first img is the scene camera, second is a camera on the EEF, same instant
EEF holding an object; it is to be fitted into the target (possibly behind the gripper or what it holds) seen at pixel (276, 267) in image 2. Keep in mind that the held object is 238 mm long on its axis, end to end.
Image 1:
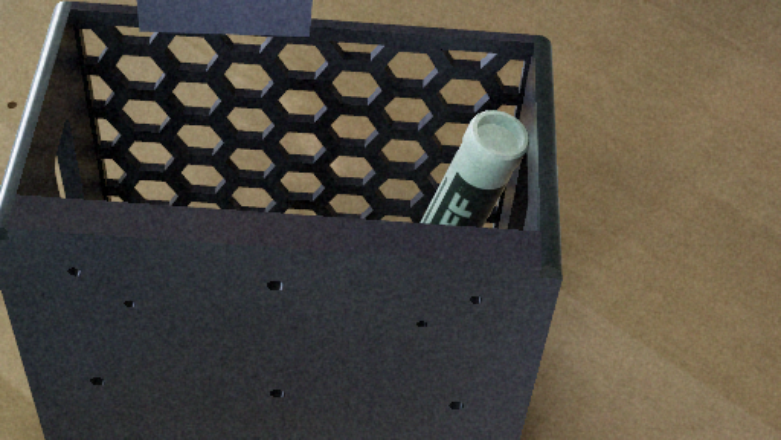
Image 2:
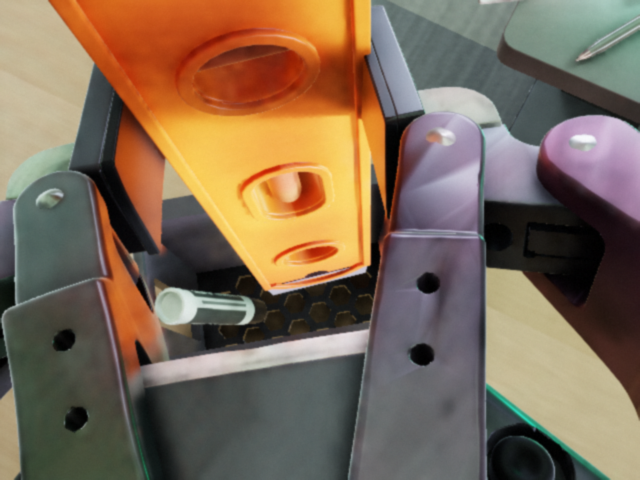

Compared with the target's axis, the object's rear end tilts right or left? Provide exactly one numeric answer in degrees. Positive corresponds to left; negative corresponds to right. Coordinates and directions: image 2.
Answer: 1

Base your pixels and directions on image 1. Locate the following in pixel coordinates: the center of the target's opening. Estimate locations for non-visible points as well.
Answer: [291, 114]

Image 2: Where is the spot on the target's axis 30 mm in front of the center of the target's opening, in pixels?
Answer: [270, 254]

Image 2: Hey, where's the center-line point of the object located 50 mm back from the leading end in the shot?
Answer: [308, 246]

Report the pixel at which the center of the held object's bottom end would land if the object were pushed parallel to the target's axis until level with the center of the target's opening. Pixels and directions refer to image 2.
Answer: [317, 282]

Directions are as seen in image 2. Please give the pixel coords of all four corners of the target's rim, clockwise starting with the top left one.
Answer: [138, 224], [393, 180], [421, 313], [152, 359]

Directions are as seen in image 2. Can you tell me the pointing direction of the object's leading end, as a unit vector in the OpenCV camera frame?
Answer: [0.04, 0.26, 0.97]

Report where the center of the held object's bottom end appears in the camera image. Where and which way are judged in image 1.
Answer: [223, 22]

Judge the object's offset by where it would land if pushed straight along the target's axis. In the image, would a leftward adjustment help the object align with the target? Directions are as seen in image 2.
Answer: Yes

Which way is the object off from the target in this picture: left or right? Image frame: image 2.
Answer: right

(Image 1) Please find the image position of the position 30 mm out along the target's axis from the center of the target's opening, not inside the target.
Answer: [291, 26]

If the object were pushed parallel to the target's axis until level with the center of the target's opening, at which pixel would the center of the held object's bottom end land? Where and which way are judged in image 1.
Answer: [226, 79]

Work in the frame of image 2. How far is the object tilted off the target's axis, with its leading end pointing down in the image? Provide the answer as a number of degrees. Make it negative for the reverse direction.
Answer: 1

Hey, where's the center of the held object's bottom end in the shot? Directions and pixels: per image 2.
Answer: [315, 274]

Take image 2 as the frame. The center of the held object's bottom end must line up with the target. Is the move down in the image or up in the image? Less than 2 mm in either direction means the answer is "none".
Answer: Up

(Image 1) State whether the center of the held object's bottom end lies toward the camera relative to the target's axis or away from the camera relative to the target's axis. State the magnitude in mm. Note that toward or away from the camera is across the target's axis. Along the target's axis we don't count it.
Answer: Away, 12.6 mm

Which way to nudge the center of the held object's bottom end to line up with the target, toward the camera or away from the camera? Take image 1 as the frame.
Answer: Toward

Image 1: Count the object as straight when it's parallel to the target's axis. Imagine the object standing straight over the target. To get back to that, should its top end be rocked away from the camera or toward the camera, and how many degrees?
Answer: Away from the camera, 2 degrees.
